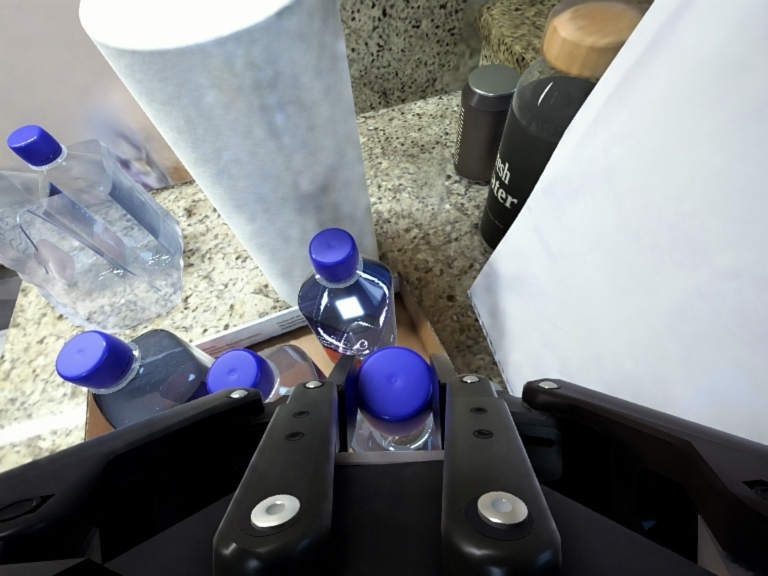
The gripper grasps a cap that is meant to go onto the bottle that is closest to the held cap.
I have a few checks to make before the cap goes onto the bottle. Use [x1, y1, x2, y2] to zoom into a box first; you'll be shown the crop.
[340, 340, 470, 470]
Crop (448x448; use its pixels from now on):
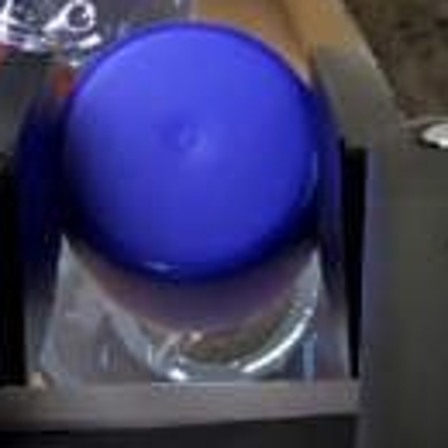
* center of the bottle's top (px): (205, 249)
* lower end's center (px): (194, 207)
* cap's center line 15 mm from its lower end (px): (189, 162)
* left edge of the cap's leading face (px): (71, 208)
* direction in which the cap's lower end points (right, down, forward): [0.06, 0.58, 0.81]
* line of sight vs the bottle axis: 9.4°
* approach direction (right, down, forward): [0.08, 0.48, 0.88]
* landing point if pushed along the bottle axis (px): (204, 249)

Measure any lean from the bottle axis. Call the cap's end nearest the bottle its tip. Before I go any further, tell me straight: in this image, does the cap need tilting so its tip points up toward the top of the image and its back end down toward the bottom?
Yes

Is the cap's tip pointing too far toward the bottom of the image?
Yes
